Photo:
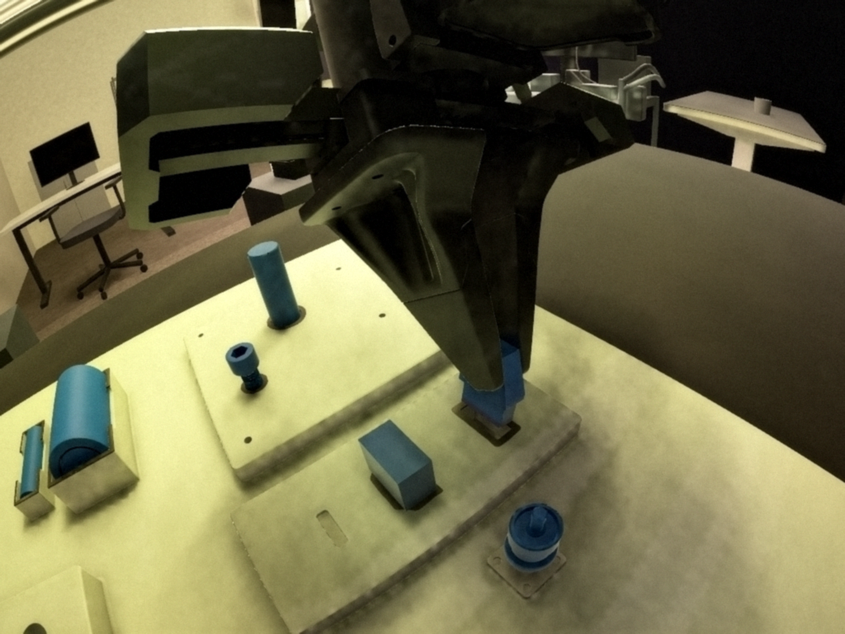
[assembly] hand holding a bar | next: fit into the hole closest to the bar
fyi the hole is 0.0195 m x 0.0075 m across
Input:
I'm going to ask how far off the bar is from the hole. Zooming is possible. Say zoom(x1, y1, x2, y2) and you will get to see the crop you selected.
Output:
zoom(430, 360, 530, 460)
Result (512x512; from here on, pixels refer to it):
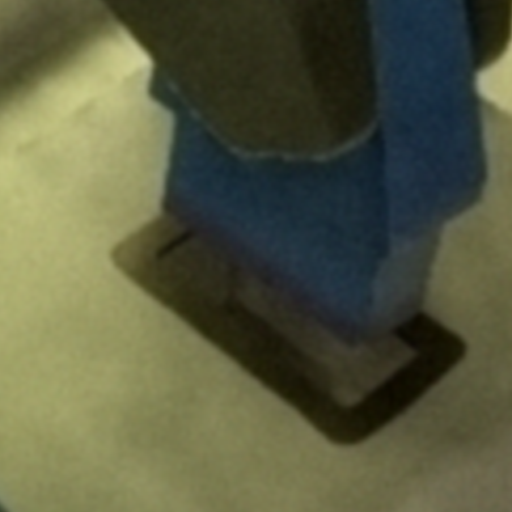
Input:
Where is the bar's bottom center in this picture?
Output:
[289, 259]
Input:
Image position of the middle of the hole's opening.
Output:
[285, 301]
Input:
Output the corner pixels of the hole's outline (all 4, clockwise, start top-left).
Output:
[151, 255], [229, 199], [425, 347], [346, 411]
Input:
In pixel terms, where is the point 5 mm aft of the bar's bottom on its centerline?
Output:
[300, 202]
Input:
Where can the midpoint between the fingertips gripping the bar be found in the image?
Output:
[370, 107]
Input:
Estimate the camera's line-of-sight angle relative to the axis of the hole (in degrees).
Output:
39.6 degrees
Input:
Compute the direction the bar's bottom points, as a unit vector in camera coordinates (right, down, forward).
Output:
[-0.07, 0.88, 0.46]
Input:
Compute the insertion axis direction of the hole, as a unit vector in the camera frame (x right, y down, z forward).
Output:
[0.11, 0.80, 0.58]
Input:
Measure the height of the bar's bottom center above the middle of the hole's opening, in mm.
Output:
3.8 mm
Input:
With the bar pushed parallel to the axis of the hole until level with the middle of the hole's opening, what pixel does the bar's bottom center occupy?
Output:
[289, 294]
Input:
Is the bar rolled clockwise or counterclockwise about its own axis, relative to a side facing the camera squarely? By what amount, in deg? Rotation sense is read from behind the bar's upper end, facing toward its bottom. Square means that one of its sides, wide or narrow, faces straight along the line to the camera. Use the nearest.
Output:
Clockwise, 35.6 degrees
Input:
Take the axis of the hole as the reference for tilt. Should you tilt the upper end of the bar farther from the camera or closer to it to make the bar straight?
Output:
closer
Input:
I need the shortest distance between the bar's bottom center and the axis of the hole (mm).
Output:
0.6 mm
